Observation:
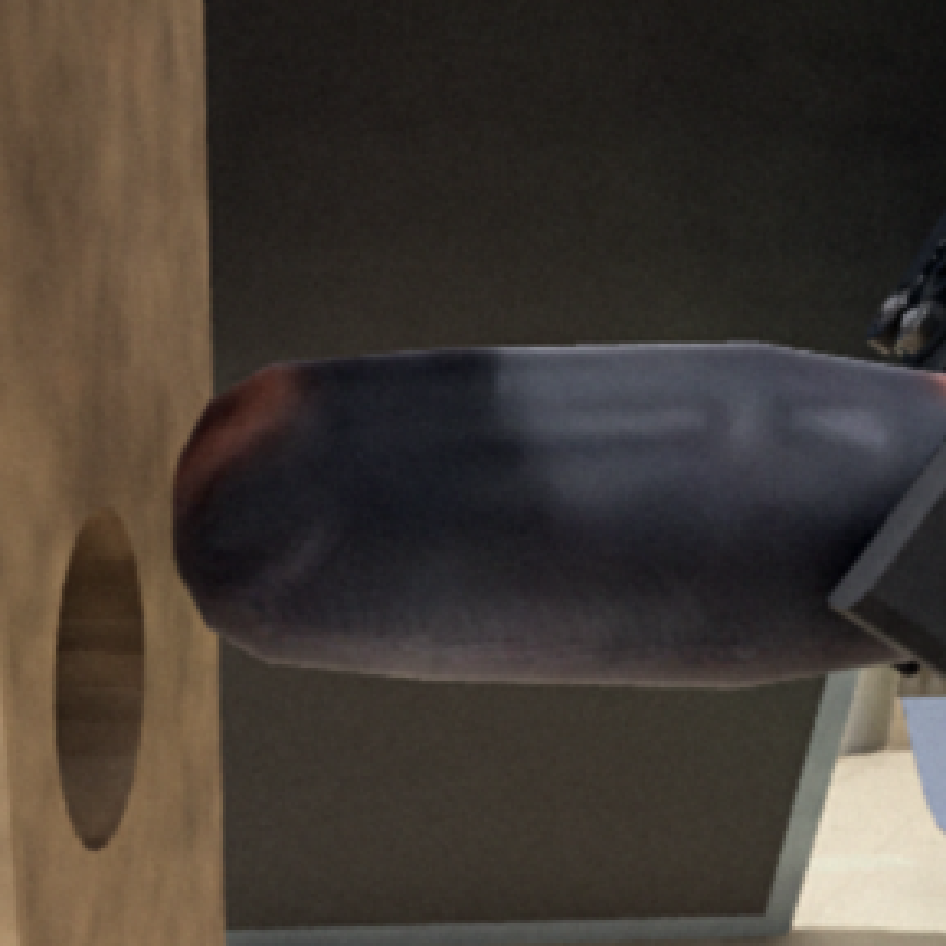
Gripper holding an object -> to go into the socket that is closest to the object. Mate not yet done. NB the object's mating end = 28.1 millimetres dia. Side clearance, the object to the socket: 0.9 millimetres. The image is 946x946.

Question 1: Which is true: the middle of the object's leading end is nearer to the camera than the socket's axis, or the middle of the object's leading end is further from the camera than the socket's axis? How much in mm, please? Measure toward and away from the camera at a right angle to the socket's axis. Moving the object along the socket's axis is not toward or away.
further, 2.8 mm
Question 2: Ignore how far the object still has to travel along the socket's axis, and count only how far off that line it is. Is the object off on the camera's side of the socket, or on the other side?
the other side
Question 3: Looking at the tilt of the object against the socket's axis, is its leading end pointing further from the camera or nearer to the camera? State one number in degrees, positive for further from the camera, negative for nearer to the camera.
-7
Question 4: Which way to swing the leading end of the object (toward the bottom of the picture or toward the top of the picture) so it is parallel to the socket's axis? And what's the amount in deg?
up, 1°
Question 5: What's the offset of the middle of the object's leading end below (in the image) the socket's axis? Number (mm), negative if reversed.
-14.2
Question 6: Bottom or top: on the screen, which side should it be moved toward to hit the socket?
bottom
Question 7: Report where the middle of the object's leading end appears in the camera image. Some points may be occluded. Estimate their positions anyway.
(173,514)
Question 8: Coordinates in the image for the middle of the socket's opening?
(103,678)
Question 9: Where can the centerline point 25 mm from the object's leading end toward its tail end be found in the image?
(466,516)
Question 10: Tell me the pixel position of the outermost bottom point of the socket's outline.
(100,851)
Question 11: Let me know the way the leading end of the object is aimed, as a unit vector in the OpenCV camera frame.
[-0.99, -0.02, 0.10]
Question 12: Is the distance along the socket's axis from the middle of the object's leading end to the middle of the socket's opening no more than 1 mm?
no
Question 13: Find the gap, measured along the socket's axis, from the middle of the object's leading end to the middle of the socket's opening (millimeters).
5.2 mm
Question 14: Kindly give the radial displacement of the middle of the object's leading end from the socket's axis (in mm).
14.5 mm
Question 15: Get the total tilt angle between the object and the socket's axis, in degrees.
7°
